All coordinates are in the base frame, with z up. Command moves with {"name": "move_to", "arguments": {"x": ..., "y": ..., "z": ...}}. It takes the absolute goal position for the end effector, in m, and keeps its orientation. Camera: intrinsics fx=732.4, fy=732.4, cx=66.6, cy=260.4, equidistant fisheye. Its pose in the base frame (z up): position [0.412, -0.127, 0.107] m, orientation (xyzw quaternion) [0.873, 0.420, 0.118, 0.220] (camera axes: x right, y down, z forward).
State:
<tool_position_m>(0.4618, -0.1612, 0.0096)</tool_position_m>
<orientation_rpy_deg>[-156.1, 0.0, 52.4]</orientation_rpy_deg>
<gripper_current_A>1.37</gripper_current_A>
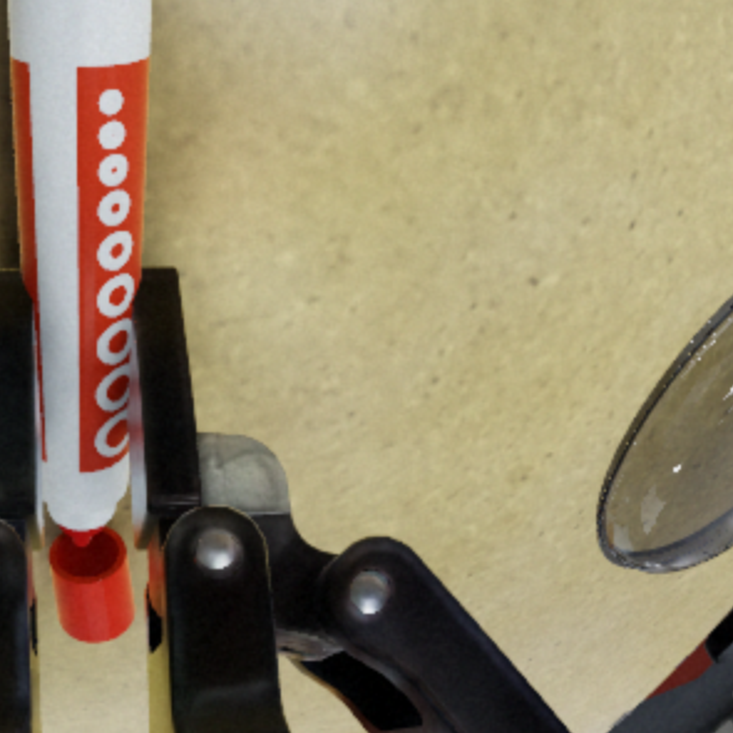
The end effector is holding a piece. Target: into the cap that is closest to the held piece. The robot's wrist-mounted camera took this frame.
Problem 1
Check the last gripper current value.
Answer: 1.37 A
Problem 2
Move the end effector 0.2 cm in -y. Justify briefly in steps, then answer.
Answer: Now at (0.4618, -0.1612, 0.0096)
Move by (0.0000, -0.0020, 0.0000)
x: 0.4618 + 0.0000 = 0.4618
y: -0.1612 - 0.0020 = -0.1632
z: 0.0096 + 0.0000 = 0.0096
So: {"name": "move_to", "arguments": {"x": 0.4618, "y": -0.1632, "z": 0.0096}}
